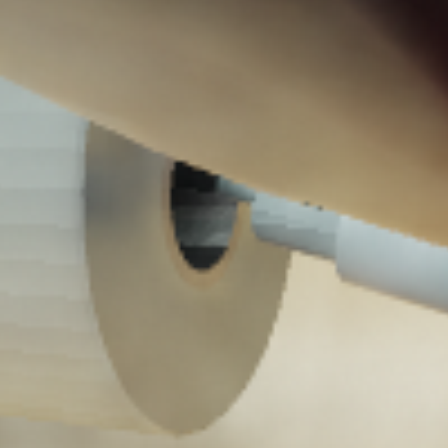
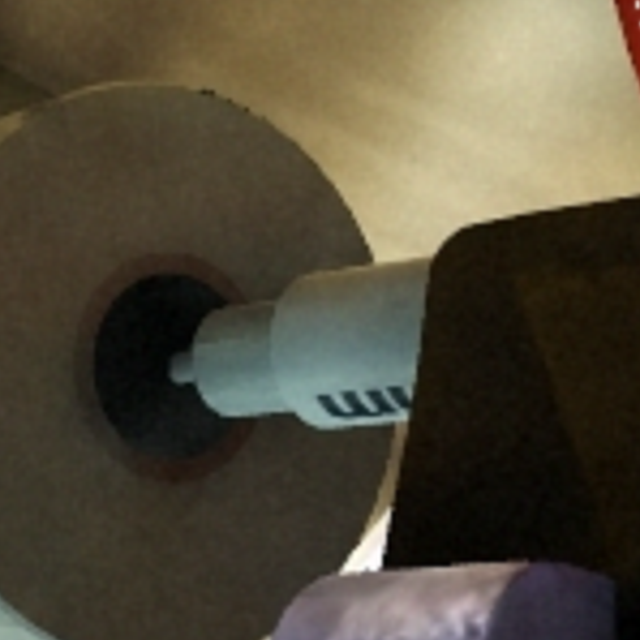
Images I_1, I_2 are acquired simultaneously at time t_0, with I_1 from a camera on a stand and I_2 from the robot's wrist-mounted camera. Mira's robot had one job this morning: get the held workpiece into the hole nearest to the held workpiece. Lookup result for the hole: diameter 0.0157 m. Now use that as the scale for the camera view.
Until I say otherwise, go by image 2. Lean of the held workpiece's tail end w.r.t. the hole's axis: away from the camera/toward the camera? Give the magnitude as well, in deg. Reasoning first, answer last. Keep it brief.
If it were straight, the held workpiece would be seen about 33° from end-on
It's seen about 45° from end-on
Its tail end leans 45 - 33 = 12° away from the camera, so its leading end points toward the camera
So: away, 12°
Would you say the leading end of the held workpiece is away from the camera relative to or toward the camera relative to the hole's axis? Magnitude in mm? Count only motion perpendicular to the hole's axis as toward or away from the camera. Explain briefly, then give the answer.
Image 2: leading end at (171, 369), hole at (173, 365)
Image 1: leading end at (217, 182), hole at (206, 192)
Let g be the gap along the axis, d the offset away from image 2's camera, and s the offset downward in image 2
s ≈ 0.3 mm
In image 2 it looks -0.2 mm out along the axis: 0.54 g + 0.84 d = -0.2
In image 1 it looks 1.1 mm out along the axis: 0.9 g - 0.13 d - 0.41 s = 1.1
Solving: g = 1.2 mm, d = -1.0 mm
So: toward, 1.0 mm
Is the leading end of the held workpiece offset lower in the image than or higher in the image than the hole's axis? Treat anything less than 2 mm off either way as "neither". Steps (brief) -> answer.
Leading end at (171, 369), hole at (173, 365)
Gap along the axis ≈ 1.2 mm
Pushed straight in, it lands at (164, 370)
Its miss has a component of 3.2 px down in the image
Scale that way ≈ 11.99 px/mm
Offset = 3.2 / 11.99 = 0.3 mm
So: neither
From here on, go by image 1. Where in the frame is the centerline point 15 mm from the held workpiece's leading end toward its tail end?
(350, 219)
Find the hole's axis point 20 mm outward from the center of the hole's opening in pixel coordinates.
(397, 199)
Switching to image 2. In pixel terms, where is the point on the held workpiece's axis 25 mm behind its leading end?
(405, 340)
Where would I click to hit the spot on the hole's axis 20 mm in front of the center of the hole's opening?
(313, 346)
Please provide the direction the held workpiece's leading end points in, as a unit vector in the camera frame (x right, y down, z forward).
[-0.75, 0.20, 0.63]
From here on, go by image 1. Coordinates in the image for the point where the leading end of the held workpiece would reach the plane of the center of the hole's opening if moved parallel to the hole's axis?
(206, 181)
